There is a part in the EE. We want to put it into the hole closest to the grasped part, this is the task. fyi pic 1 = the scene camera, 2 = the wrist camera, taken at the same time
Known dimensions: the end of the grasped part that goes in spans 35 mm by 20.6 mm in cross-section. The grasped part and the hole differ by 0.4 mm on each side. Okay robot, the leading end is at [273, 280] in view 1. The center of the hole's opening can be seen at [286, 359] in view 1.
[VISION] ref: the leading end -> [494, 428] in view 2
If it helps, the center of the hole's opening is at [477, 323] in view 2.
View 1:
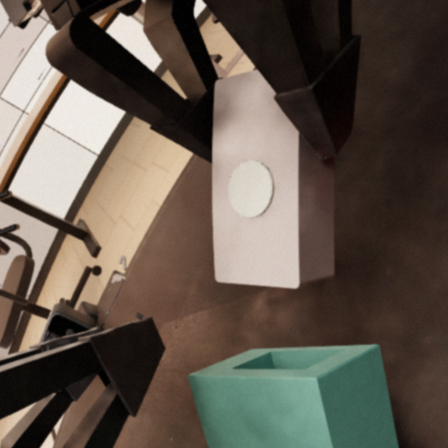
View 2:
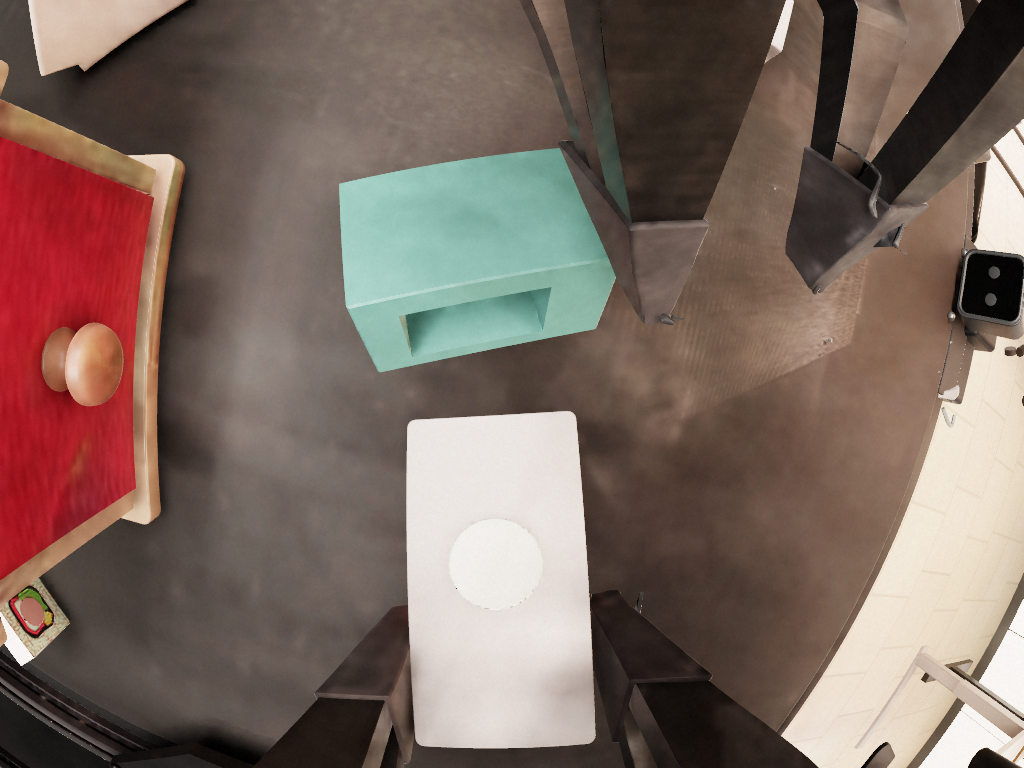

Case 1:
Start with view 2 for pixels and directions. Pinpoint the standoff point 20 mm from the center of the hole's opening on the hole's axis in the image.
[495, 397]
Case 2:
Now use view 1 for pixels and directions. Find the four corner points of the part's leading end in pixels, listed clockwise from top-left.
[215, 282], [253, 273], [334, 279], [299, 289]
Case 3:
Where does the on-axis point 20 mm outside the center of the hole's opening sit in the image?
[273, 302]
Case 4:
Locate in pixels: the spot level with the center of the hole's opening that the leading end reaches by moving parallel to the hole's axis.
[290, 359]
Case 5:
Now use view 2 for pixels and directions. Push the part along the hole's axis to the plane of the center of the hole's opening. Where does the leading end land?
[469, 325]
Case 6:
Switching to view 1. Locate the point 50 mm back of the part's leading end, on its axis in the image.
[273, 128]
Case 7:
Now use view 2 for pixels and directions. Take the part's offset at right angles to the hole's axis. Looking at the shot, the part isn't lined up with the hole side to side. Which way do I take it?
Right
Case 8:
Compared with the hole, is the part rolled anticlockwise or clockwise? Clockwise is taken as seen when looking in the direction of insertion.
anticlockwise
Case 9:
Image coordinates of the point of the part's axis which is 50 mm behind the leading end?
[503, 654]
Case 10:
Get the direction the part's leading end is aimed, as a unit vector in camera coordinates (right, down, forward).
[-0.04, -0.93, 0.36]
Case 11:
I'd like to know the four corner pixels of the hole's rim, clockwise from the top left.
[398, 316], [551, 287], [542, 331], [412, 357]
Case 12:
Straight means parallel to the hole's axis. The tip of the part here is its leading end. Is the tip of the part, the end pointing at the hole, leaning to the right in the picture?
Yes
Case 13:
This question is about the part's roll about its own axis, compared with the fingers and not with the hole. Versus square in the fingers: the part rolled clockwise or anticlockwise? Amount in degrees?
anticlockwise, 4 deg
